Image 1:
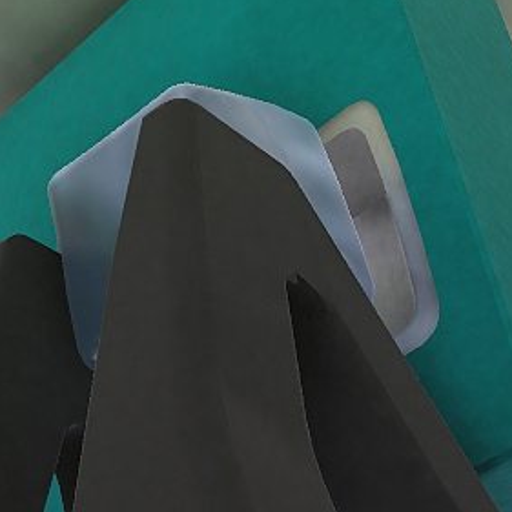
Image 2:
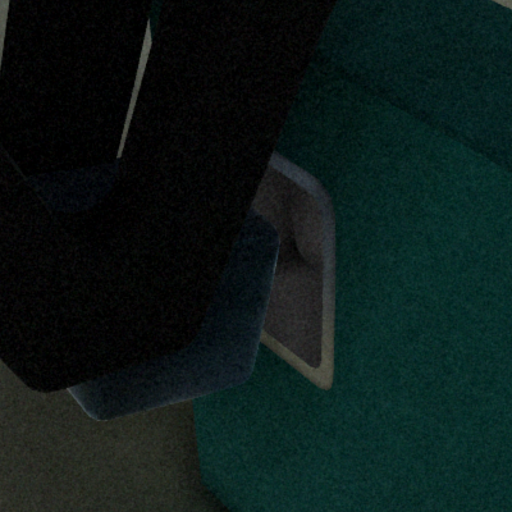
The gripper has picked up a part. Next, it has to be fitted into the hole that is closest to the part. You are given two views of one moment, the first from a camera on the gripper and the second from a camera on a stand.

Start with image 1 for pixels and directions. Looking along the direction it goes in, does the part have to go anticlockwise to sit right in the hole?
Yes
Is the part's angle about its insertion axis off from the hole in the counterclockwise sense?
No.
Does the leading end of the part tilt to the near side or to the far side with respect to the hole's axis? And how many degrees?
7.5° to the far side
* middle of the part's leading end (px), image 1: [275, 256]
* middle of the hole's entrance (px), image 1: [302, 274]
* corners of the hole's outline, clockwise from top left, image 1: [200, 237], [363, 115], [424, 318], [241, 432]
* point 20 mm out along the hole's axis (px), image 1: [127, 209]
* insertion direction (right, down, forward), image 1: [0.71, 0.28, 0.64]
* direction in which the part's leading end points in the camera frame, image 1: [0.65, 0.17, 0.74]
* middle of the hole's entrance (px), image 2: [259, 247]
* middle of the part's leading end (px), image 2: [226, 262]
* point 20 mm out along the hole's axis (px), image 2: [72, 323]
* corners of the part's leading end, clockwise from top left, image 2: [185, 138], [290, 227], [268, 388], [172, 291]
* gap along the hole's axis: 3.5 mm
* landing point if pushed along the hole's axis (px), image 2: [257, 250]
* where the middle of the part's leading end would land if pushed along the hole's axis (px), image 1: [303, 267]
